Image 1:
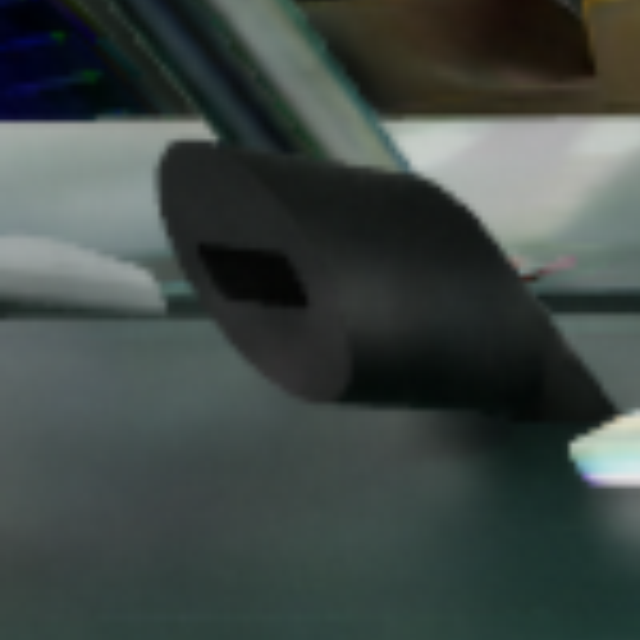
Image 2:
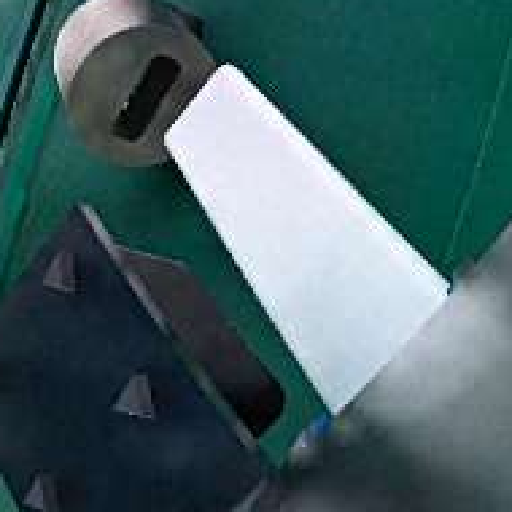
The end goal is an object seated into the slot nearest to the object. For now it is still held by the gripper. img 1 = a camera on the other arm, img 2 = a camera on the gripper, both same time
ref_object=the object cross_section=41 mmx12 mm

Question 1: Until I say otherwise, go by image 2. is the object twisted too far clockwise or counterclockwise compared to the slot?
clockwise
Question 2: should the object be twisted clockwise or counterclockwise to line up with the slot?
counterclockwise
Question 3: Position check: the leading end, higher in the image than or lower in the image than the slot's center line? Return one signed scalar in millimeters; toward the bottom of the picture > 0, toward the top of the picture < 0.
-12.5
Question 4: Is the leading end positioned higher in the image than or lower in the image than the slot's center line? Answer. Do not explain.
higher
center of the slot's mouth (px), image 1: [253, 276]
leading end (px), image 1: [108, 278]
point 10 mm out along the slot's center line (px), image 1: [208, 271]
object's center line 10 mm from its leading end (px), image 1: [55, 273]
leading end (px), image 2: [203, 108]
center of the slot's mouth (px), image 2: [146, 99]
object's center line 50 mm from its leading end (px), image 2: [250, 170]
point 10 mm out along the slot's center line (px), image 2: [151, 109]
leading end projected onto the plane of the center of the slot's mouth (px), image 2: [174, 68]
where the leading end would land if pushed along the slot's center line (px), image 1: [300, 297]
